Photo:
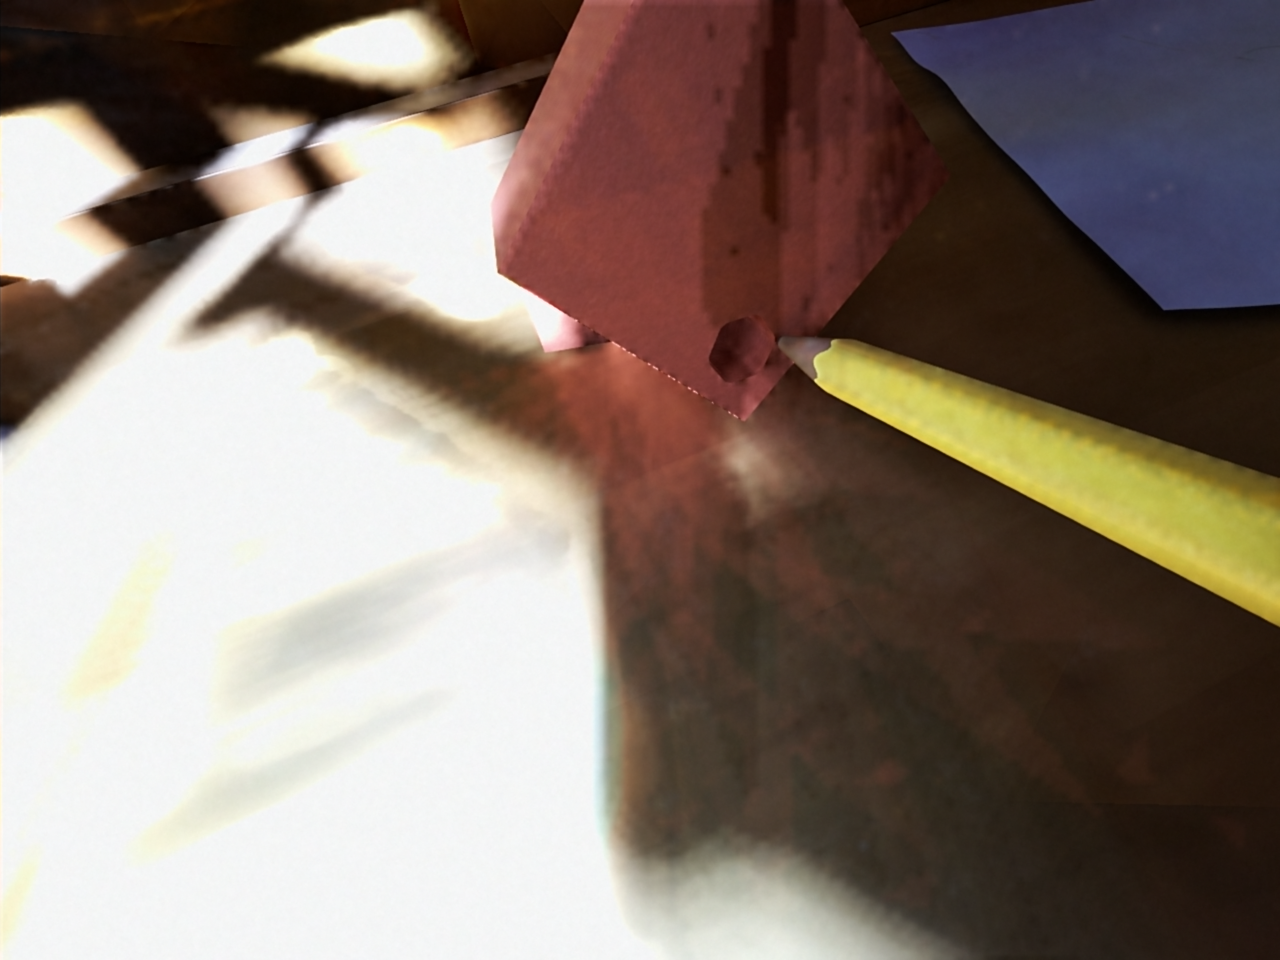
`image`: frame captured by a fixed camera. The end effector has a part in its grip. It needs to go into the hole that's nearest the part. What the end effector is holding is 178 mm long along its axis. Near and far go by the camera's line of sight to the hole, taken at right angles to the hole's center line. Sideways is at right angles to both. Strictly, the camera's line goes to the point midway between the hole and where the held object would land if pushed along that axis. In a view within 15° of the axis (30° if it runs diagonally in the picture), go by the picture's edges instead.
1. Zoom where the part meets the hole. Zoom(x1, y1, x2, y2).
zoom(580, 230, 820, 470)
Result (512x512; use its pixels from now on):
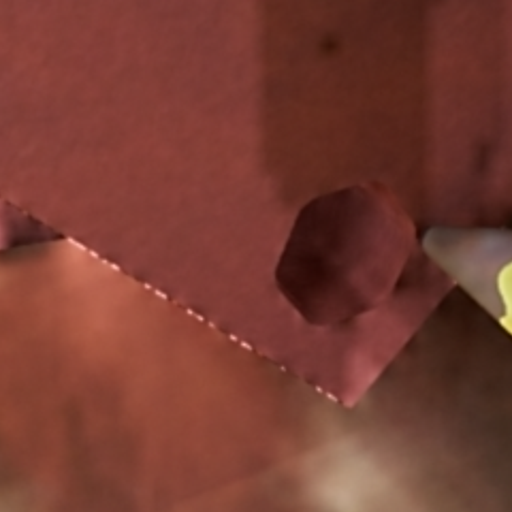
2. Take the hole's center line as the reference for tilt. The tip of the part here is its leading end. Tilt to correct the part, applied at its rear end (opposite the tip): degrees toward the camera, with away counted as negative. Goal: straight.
-6.6°
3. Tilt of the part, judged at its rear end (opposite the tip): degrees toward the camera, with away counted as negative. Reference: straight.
6.6°
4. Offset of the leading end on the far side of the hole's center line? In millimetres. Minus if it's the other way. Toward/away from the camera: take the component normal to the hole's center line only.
4
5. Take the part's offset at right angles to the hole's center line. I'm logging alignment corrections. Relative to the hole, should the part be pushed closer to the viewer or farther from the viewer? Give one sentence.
It should be pushed closer to the viewer.
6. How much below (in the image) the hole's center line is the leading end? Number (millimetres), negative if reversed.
-5
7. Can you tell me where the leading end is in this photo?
(426, 236)
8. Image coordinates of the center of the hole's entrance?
(345, 256)
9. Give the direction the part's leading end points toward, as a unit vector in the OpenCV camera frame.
[-0.24, -0.47, 0.85]
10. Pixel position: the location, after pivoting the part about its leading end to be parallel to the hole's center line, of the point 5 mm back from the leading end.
(459, 261)
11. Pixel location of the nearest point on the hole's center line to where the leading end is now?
(351, 261)
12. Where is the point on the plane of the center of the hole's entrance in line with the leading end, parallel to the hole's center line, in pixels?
(420, 232)
